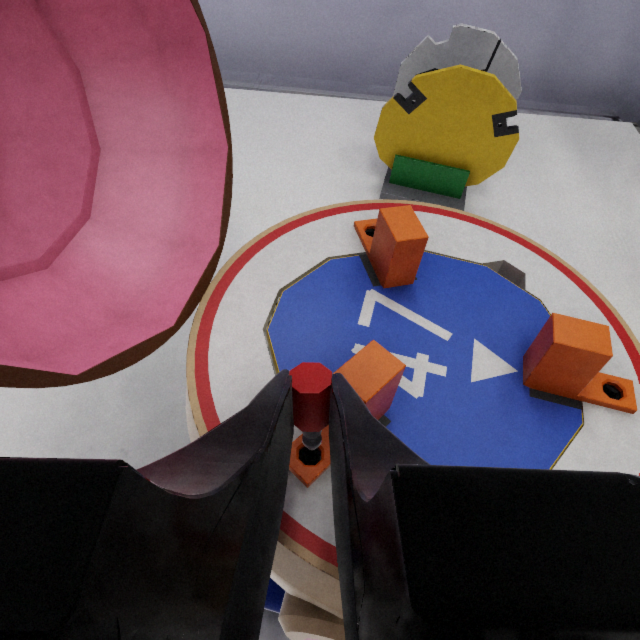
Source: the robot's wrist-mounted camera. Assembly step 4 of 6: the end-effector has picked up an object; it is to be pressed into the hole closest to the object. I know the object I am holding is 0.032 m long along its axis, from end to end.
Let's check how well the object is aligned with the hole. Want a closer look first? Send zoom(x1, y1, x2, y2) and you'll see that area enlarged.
zoom(260, 380, 400, 520)
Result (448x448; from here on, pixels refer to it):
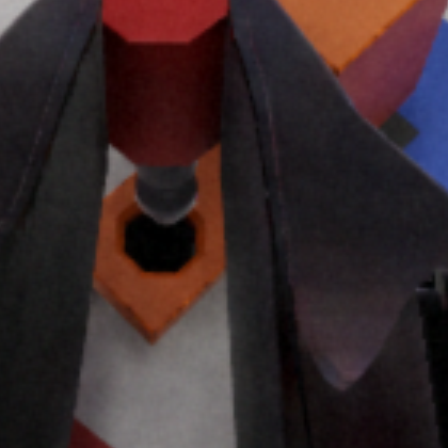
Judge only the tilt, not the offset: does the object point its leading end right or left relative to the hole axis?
right
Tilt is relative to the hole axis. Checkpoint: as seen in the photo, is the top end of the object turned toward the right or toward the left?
left
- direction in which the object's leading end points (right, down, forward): [0.01, 0.77, 0.64]
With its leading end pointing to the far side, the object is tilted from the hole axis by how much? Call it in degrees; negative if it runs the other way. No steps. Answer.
-11
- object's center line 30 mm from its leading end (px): [161, 2]
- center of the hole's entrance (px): [160, 235]
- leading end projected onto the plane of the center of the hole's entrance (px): [160, 255]
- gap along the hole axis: 9 mm
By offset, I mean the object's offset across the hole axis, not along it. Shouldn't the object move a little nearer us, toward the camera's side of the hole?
No
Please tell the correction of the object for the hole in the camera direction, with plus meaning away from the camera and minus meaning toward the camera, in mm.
+2 mm
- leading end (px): [167, 216]
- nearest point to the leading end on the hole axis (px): [167, 194]
